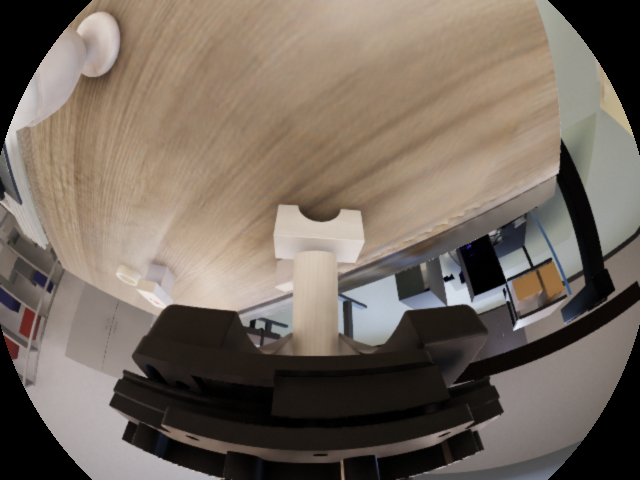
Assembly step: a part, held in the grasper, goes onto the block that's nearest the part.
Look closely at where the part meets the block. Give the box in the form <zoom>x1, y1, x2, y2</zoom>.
<zoom>220, 180, 430, 390</zoom>
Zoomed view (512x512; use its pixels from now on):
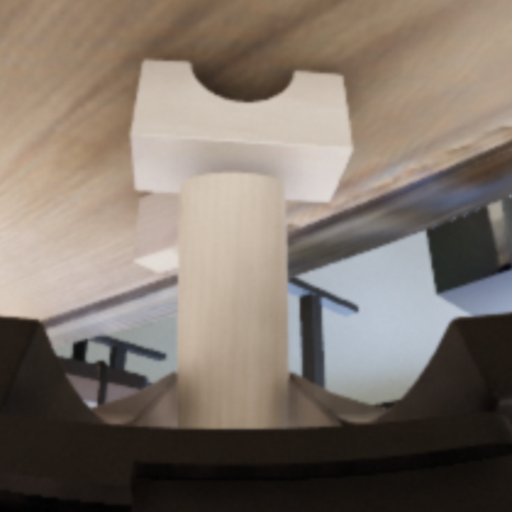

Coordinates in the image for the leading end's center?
(232, 187)

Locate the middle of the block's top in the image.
(238, 172)

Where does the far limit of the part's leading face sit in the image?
(232, 200)

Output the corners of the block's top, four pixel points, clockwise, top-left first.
(128, 134), (354, 150), (330, 203), (135, 191)

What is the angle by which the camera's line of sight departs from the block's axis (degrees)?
56.5°

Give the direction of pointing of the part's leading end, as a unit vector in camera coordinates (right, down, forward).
[0.00, -0.94, 0.34]

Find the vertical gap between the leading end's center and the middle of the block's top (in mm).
5 mm

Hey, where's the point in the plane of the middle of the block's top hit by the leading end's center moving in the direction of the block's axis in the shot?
(233, 172)

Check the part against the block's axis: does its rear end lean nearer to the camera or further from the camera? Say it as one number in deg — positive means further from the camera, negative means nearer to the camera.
+16.5

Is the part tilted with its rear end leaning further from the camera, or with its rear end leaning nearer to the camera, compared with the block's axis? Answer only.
further

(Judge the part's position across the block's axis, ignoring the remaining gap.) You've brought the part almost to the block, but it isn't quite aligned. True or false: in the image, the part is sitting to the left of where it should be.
True
